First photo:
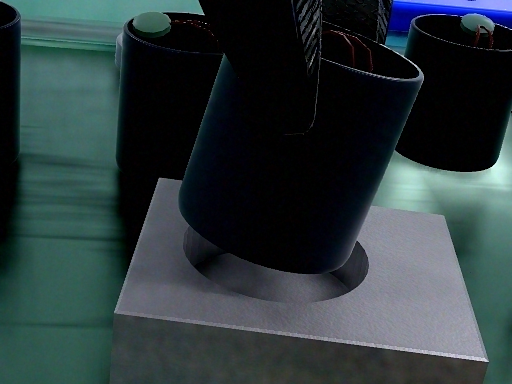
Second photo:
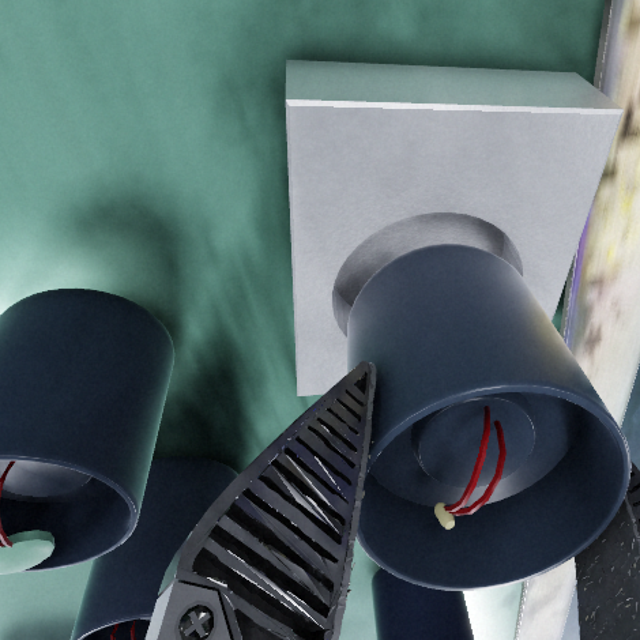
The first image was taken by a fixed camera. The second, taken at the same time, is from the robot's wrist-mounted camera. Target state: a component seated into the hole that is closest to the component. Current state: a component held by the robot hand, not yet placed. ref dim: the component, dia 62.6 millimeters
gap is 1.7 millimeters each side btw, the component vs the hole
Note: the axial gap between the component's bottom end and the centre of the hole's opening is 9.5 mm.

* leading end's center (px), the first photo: (262, 227)
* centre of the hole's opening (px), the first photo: (276, 249)
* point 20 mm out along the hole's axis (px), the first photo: (284, 199)
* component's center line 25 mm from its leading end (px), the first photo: (286, 163)
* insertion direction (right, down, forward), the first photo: [-0.12, 0.89, 0.45]
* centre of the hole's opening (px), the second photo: (429, 294)
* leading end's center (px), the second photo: (441, 326)
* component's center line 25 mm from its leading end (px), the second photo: (455, 373)
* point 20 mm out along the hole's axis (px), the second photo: (443, 336)
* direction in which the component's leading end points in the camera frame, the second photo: [-0.12, -0.42, 0.90]
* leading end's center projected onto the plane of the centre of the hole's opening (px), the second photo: (435, 307)
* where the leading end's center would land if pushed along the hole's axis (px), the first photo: (259, 251)
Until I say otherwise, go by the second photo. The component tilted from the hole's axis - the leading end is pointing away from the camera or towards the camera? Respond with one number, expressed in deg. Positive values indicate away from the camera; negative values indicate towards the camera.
12
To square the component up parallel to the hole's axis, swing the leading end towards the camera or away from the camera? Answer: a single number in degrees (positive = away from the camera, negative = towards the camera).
-12
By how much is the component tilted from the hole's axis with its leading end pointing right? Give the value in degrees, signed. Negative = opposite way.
1
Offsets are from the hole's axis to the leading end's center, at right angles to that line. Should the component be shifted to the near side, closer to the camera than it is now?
Yes
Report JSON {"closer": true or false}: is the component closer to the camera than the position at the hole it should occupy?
{"closer": false}
